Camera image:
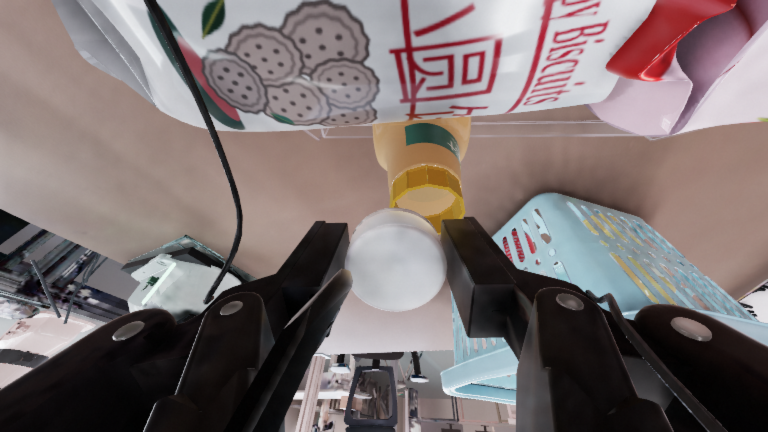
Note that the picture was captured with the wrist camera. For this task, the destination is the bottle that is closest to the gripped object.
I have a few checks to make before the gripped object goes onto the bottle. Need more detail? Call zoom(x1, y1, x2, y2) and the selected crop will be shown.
zoom(280, 90, 520, 330)
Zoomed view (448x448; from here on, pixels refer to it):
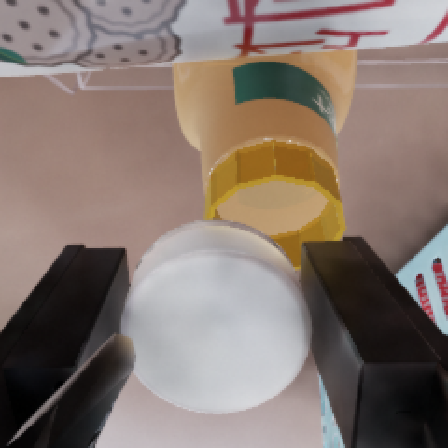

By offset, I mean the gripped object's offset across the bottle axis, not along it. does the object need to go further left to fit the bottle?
no

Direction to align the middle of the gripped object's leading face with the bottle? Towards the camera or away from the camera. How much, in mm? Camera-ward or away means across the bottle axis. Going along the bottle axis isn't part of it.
Towards, 9 mm

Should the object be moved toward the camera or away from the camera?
toward the camera

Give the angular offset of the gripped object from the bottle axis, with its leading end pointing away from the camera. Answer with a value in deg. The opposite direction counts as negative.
26.2

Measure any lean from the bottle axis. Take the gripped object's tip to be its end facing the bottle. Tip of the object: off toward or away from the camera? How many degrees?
Away, 26.2°

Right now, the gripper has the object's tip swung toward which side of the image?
Left

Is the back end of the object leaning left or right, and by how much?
Right, 3.7°
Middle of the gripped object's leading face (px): (214, 298)
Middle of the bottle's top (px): (273, 230)
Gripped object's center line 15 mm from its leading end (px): (215, 334)
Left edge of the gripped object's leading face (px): (131, 301)
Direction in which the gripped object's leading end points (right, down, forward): [0.03, -0.35, 0.94]
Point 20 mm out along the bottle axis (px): (279, 300)
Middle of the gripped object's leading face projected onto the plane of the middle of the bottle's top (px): (216, 254)
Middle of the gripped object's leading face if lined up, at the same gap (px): (277, 274)
